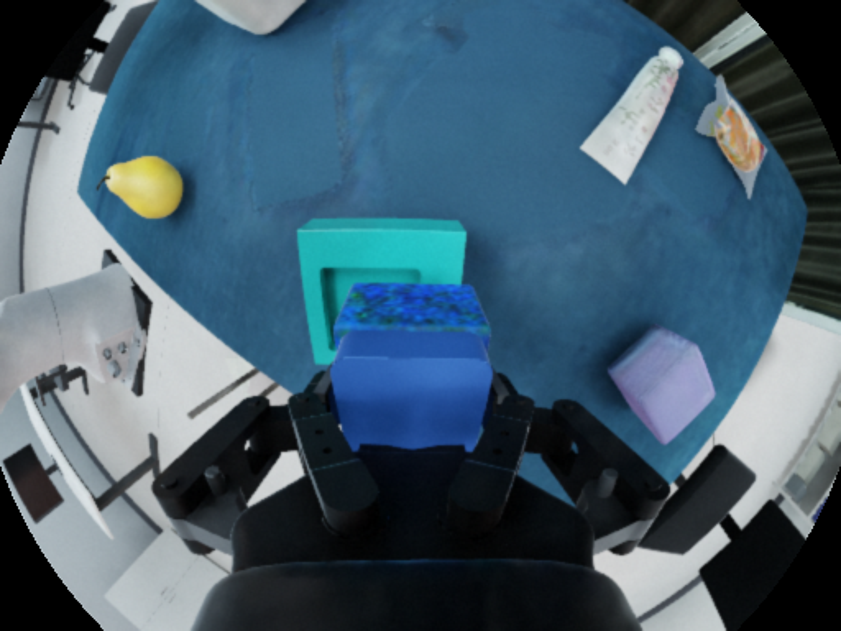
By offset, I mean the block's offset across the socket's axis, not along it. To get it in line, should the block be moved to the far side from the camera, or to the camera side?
To the far side from the camera, 8.4 mm.
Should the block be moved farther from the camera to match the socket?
Yes
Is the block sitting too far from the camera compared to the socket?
No
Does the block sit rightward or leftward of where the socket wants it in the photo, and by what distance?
Rightward, 26.5 mm
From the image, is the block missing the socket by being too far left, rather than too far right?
No
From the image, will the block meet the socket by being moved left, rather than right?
Yes
